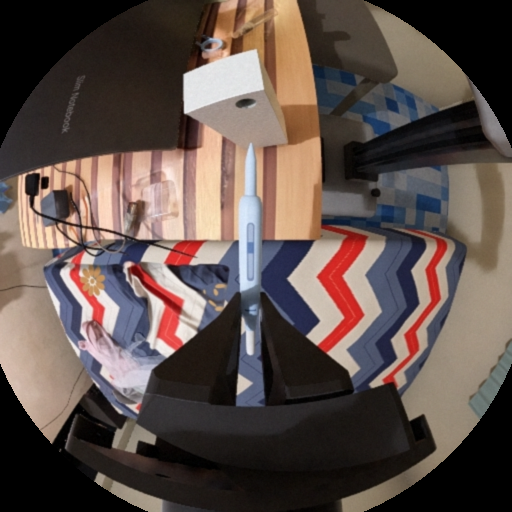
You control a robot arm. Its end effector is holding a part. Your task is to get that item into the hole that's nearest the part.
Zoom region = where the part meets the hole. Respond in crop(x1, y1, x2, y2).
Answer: crop(140, 60, 300, 220)
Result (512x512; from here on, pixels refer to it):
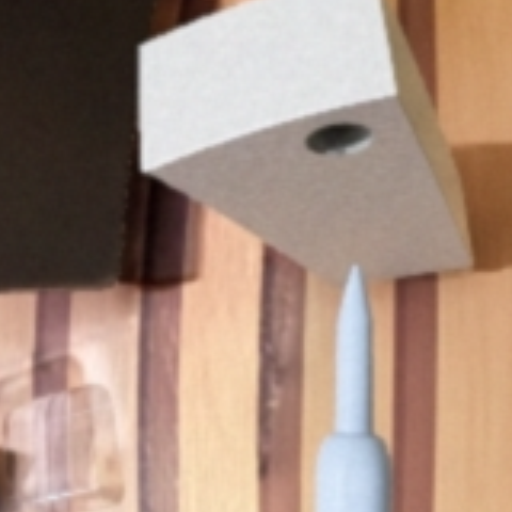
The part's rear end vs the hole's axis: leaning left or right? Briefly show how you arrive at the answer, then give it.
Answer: Leading end at [356, 265]
30 mm back along its center line: [354, 451]
If it were straight, that would be at [378, 450]
The difference has a component of 24.1 px left
At about 6.43 px/mm, that's 24.1 / 6.43 = 3.7 mm
Its rear end leans asin(3.7 / 30) = 7° that way, so its leading end points right
So: Left
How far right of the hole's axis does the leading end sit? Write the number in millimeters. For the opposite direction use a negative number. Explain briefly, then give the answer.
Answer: Leading end at [356, 265], hole at [339, 139]
Gap along the axis ≈ 24.0 mm
Pushed straight in, it lands at [340, 139]
Its miss has a component of 0.8 px right
Scale that way ≈ 6.18 px/mm
Offset = 0.8 / 6.18 = 0.1 mm
So: 0.1
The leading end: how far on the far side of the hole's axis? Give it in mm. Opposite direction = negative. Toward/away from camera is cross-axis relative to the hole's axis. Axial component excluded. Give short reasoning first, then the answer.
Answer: Leading end at [356, 265], hole at [339, 139]
Gap along the axis ≈ 24.0 mm
Pushed straight in, it lands at [340, 139]
Its miss has a component of 0.8 px toward the camera
Scale that way ≈ 2.78 px/mm
Offset = 0.8 / 2.78 = 0.3 mm
So: -0.3
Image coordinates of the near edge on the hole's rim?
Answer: [337, 123]
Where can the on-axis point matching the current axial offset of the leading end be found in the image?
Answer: [355, 266]
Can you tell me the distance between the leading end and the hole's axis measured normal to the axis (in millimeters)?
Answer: 0.3 mm
